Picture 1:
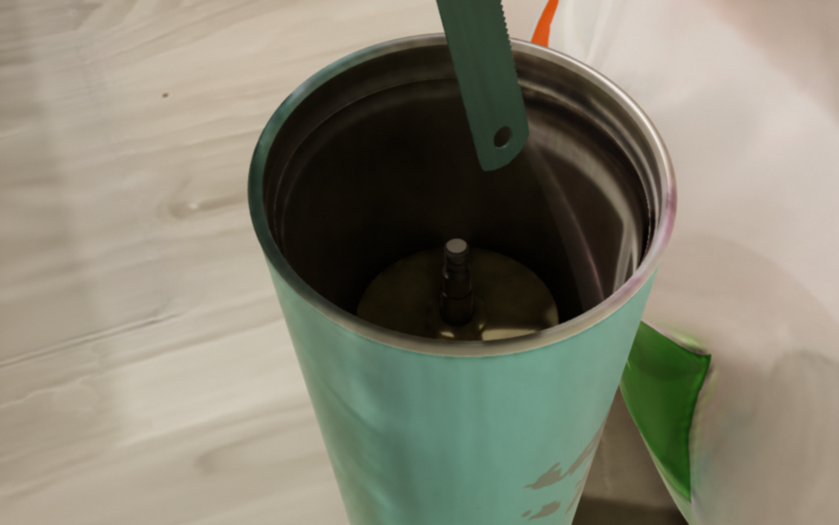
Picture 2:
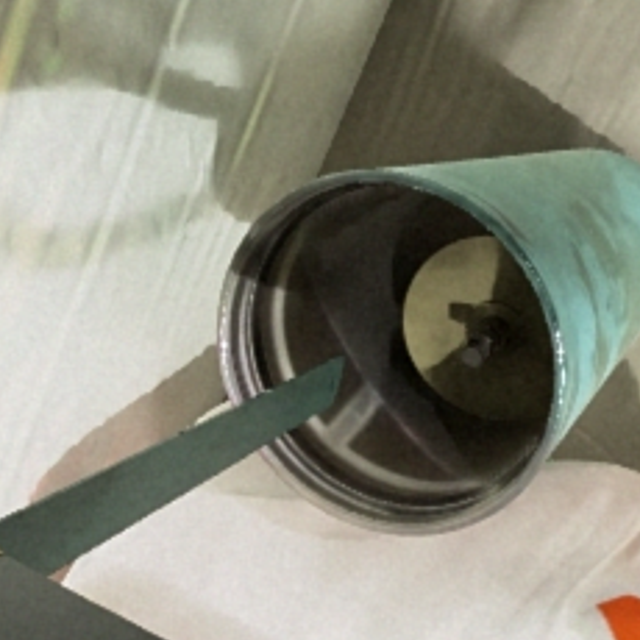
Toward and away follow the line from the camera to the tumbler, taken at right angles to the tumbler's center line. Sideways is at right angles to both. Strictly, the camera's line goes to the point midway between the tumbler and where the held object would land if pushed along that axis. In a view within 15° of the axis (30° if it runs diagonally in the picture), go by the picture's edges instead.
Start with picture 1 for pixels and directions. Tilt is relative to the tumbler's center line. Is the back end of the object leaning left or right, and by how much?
Left, 13°

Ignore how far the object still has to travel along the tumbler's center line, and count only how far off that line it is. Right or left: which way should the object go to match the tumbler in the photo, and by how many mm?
Left, 9.1 mm

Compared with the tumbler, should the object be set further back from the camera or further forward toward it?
Further back
